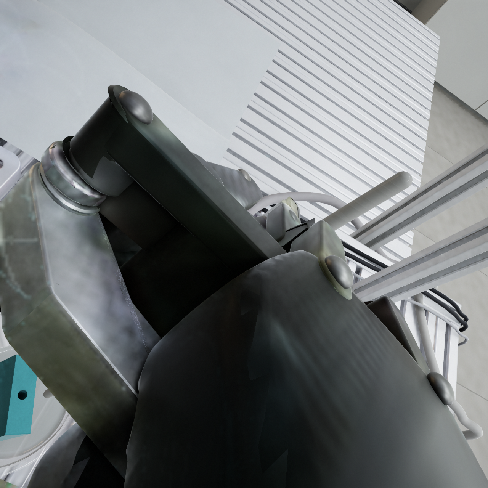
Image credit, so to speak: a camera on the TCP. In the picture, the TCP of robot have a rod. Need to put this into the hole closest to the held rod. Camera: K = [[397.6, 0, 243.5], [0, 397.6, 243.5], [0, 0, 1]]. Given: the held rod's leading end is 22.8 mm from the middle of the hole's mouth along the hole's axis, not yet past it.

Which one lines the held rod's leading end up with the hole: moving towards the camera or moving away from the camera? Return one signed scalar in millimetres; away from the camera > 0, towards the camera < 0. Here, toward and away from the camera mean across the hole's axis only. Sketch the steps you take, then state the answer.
Leading end at [46, 394], hole at [22, 394]
Gap along the axis ≈ 22.8 mm
Pushed straight in, it lands at [29, 400]
Its miss has a component of 5.5 px away from the camera
Scale that way ≈ 1.62 px/mm
Offset = 5.5 / 1.62 = 3.4 mm
Final answer: -3.4
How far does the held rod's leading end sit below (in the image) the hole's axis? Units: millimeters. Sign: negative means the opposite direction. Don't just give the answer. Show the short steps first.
Leading end at [46, 394], hole at [22, 394]
Gap along the axis ≈ 22.8 mm
Pushed straight in, it lands at [29, 400]
Its miss has a component of 7.9 px down in the image
Scale that way ≈ 1.54 px/mm
Offset = 7.9 / 1.54 = 5.1 mm
Final answer: 5.1
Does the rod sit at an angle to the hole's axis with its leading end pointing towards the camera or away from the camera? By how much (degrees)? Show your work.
If it were straight, the rod would be seen about 26° from end-on
It's seen about 25° from end-on
Its tail end leans 26 - 25 = 1° towards the camera, so its leading end points away from the camera
Final answer: away, 1 degree
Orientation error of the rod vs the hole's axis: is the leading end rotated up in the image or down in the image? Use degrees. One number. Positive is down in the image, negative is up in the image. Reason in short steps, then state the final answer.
Leading end at [46, 394]
50 mm back along its center line: [84, 372]
If it were straight, that would be at [89, 380]
The difference has a component of 9.4 px up in the image
At about 1.8 px/mm, that's 9.4 / 1.8 = 5.2 mm
Its tail end leans asin(5.2 / 50) = 6° that way, so its leading end points down in the image
Final answer: 6
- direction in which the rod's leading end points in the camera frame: [-0.70, 0.47, 0.54]
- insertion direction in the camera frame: [-0.76, 0.37, 0.54]
